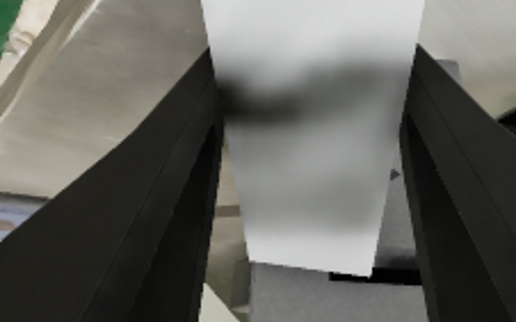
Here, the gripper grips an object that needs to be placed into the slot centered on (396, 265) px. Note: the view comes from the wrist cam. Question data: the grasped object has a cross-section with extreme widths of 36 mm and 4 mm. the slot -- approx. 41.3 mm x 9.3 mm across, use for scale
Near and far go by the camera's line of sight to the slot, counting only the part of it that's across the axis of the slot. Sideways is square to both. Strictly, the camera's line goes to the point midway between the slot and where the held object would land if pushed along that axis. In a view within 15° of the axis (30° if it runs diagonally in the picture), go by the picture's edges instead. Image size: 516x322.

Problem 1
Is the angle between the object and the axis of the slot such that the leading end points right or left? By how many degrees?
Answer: 8° right

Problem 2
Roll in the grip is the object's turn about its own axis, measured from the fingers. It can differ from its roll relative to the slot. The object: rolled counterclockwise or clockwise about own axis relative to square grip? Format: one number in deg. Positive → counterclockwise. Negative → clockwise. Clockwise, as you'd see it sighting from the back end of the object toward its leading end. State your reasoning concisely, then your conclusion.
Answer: Across its leading end, its midline runs from [250, 252] to [370, 268]
Square in the fingers, that would run from [249, 260] to [370, 260]
So it's rolled about 6° clockwise
Answer: -6

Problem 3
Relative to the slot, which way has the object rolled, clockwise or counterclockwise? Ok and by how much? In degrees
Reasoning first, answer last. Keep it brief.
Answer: Across its leading end, its midline runs from [250, 252] to [370, 268]
Matched to the slot, that would run from [249, 258] to [370, 262]
So it's rolled about 5° clockwise
Answer: 5° clockwise

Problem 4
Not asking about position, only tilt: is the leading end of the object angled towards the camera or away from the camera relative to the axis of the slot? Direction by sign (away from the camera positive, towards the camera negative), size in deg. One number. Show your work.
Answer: Leading end at [309, 260]
50 mm back along its center line: [309, 183]
If it were straight, that would be at [331, 206]
The difference has a component of 2.8 px away from the camera
At about 4.38 px/mm, that's 2.8 / 4.38 = 0.6 mm
Its back end leans asin(0.6 / 50) = 1° that way, so its leading end points towards the camera
Answer: -1

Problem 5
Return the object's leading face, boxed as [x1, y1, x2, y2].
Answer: [249, 245, 370, 276]

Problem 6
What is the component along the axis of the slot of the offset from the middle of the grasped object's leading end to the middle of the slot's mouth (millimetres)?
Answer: 2.0

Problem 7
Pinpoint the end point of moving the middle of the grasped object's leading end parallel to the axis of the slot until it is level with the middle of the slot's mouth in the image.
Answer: [309, 262]
